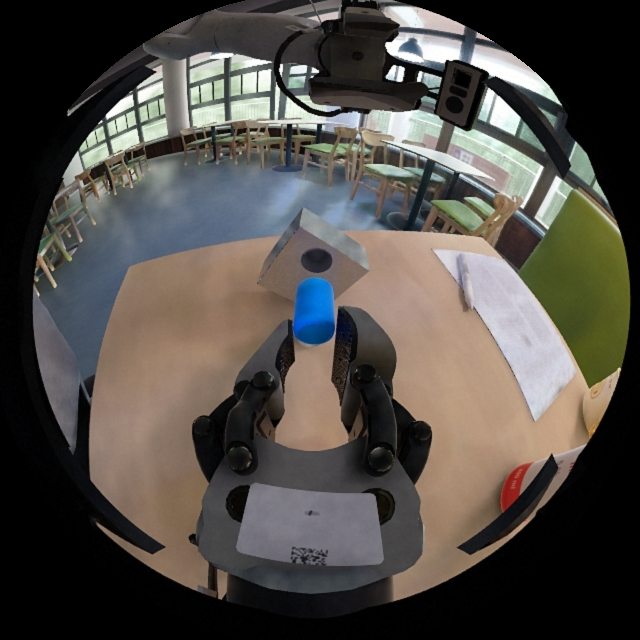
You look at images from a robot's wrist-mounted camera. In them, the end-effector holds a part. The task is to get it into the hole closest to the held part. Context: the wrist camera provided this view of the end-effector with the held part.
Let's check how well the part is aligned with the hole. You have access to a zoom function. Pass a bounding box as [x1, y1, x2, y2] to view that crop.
[230, 230, 370, 370]
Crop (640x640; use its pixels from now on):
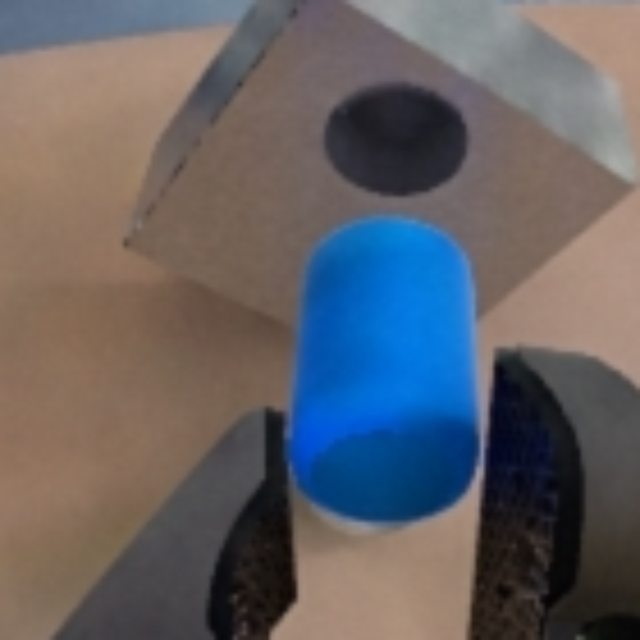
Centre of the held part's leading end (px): (388, 283)
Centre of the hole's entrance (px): (395, 142)
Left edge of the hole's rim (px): (323, 138)
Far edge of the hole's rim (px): (392, 196)
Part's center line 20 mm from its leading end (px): (385, 383)
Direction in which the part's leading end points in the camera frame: [0.00, -0.75, 0.66]
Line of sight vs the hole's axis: 38°
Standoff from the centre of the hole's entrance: 38 mm
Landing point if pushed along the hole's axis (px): (397, 126)
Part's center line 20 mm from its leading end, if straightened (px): (382, 390)
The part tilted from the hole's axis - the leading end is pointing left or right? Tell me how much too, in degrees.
Left, 1°
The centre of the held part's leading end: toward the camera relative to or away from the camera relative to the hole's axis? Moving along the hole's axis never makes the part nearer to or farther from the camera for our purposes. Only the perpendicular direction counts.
Toward
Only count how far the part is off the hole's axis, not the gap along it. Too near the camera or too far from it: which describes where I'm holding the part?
Too near the camera.
